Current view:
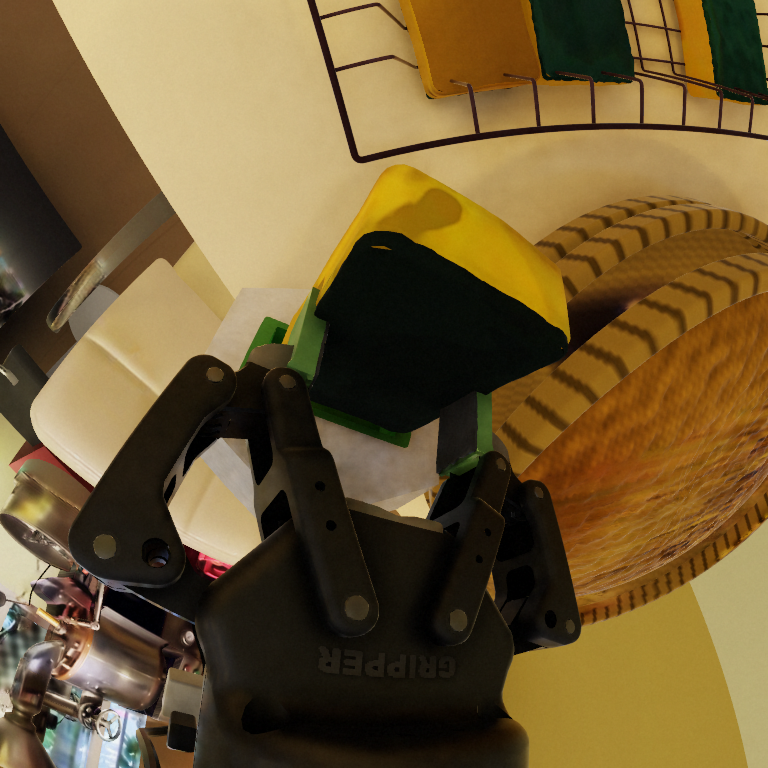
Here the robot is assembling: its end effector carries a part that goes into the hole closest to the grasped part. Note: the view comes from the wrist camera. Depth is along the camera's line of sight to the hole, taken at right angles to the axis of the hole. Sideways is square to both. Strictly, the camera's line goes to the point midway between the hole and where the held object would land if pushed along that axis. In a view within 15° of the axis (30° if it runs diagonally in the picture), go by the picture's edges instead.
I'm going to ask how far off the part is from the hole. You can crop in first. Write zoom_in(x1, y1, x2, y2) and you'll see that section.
zoom_in(230, 30, 680, 480)
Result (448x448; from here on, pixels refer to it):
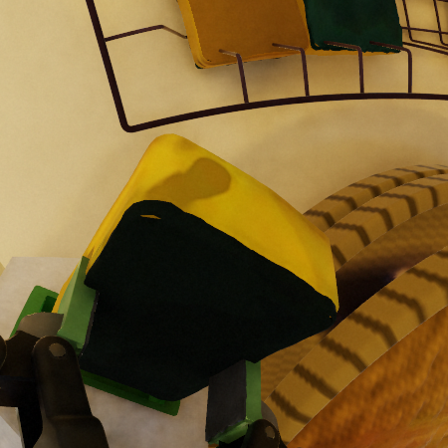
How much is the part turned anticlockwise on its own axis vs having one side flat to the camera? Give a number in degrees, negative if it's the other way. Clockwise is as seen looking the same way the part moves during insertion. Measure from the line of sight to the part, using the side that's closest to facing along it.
28
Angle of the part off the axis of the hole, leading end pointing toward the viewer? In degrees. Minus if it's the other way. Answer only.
-10
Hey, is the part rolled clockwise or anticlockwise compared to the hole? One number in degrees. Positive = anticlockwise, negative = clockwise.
1
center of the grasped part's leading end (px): (116, 347)
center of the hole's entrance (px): (103, 349)
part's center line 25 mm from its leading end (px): (137, 328)
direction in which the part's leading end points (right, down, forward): [-0.46, 0.34, 0.82]
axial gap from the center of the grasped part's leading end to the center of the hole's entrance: 6.2 mm
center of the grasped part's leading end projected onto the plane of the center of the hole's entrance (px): (111, 354)
